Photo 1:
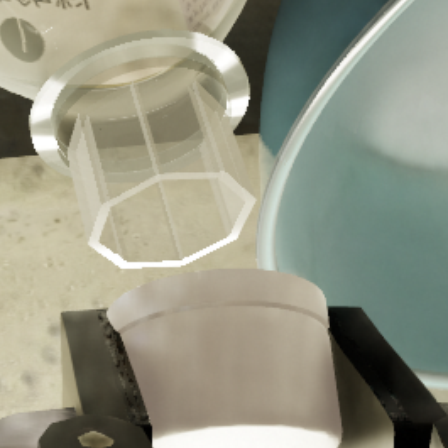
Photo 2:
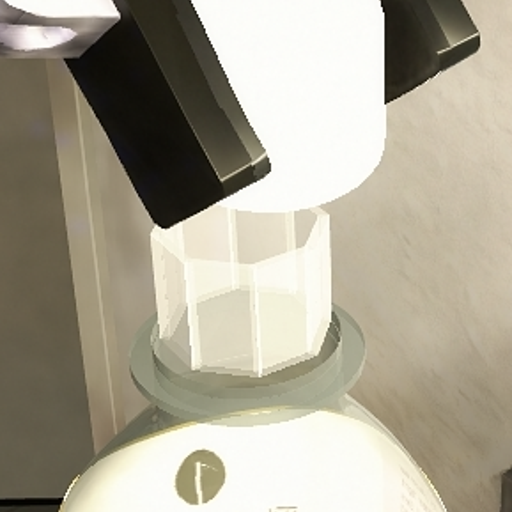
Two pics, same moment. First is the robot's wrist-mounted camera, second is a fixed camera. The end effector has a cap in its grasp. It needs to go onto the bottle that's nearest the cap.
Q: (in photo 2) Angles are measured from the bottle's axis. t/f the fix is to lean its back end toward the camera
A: false
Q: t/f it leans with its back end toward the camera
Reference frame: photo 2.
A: true
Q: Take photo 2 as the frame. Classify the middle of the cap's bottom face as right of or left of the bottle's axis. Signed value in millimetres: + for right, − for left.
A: +5
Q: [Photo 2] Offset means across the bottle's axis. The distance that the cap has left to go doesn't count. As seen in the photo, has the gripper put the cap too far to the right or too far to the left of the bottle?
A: It has put it too far to the right.
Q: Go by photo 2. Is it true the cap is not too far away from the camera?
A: Yes
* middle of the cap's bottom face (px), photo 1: (213, 310)
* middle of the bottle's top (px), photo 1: (171, 222)
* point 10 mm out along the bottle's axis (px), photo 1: (188, 282)
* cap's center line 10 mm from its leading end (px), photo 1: (221, 380)
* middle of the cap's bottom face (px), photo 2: (271, 138)
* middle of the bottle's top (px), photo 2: (239, 223)
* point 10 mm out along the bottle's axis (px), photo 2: (236, 156)
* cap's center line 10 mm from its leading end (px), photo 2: (269, 75)
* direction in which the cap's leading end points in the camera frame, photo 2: [-0.02, 0.71, 0.71]
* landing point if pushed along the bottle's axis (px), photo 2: (274, 224)
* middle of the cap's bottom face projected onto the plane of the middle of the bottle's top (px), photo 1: (191, 232)
